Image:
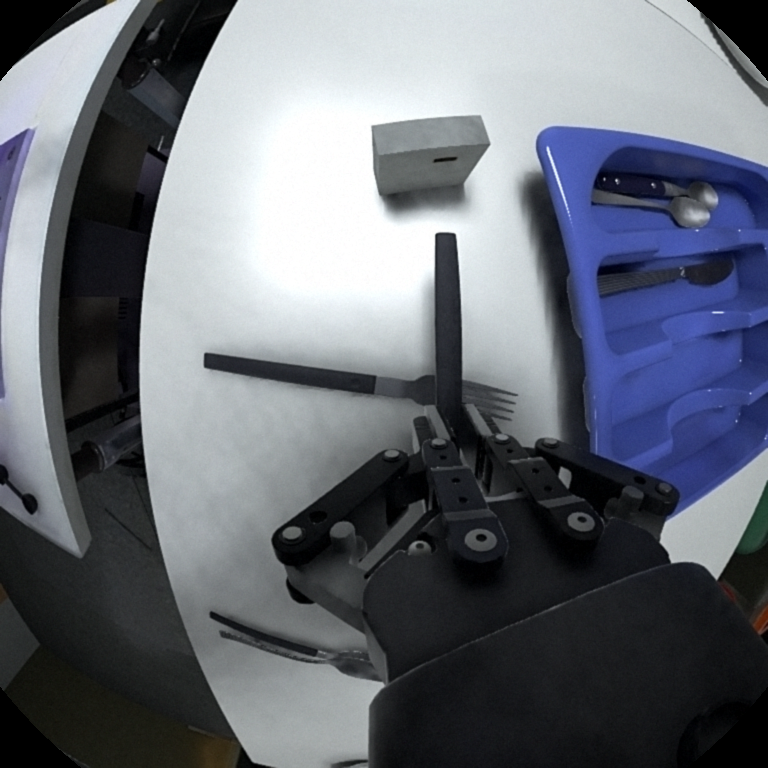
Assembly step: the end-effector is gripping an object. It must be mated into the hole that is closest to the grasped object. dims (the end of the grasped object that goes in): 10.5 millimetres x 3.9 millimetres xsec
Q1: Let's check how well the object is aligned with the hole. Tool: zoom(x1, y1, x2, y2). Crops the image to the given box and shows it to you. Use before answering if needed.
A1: zoom(380, 140, 580, 340)
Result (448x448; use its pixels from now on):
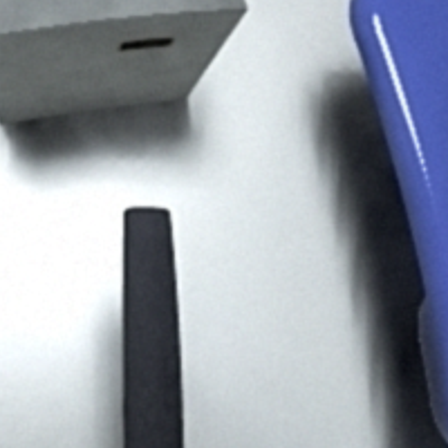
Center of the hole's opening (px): [146, 43]
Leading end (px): [146, 207]
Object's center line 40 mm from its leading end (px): [152, 399]
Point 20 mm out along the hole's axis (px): [167, 123]
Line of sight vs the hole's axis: 66.9 degrees
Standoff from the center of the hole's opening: 39 mm
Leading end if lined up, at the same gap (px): [188, 206]
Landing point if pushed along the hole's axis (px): [103, 38]
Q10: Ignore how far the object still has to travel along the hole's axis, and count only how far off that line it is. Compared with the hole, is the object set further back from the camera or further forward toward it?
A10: Further forward
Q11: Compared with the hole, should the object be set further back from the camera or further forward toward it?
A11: Further back
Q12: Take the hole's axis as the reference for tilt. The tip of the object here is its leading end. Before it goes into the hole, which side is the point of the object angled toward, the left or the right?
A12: It's angled toward the right.
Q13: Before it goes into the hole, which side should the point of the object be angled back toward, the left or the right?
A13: It should be angled back toward the left.
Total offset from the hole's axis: 12 mm
